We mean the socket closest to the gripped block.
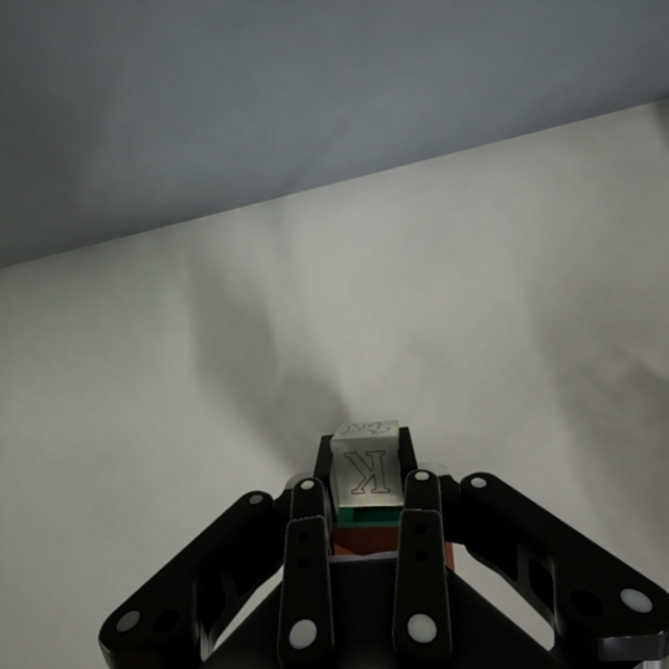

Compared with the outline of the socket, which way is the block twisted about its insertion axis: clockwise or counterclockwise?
It's twisted clockwise.
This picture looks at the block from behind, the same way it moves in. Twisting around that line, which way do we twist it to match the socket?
Counterclockwise.
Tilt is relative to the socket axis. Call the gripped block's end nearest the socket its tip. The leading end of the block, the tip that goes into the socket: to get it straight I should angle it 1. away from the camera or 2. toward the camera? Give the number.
1
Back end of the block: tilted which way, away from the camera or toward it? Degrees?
Away from the camera, 12°
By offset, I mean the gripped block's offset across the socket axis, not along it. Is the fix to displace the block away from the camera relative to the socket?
Yes
